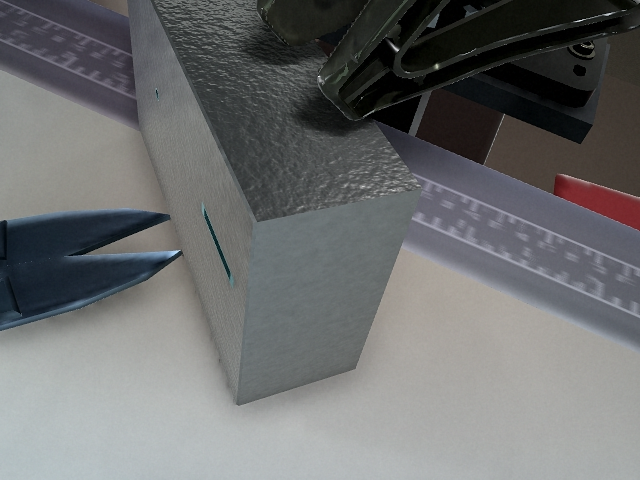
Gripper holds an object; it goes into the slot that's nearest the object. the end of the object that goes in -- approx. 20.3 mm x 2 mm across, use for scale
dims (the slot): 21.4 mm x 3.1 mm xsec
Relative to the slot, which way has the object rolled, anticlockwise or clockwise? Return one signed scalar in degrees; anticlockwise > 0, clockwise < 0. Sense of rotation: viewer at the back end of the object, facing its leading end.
-7
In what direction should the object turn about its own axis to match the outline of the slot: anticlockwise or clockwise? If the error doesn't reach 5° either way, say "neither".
Anticlockwise
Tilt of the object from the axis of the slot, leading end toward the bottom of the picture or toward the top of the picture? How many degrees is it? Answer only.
1° up
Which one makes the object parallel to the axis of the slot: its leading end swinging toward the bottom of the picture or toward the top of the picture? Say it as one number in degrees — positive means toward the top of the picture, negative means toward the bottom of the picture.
-1
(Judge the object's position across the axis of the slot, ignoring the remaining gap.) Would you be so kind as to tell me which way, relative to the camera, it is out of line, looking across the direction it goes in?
Toward the camera
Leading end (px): (175, 234)
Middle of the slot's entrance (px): (216, 243)
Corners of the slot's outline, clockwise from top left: (204, 207), (230, 273), (230, 281), (204, 216)
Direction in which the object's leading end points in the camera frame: [0.91, -0.23, 0.34]
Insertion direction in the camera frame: [0.91, -0.20, 0.36]
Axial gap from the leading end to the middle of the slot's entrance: 10 mm
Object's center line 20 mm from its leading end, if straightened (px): (78, 253)
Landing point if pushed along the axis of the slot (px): (221, 225)
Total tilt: 2°
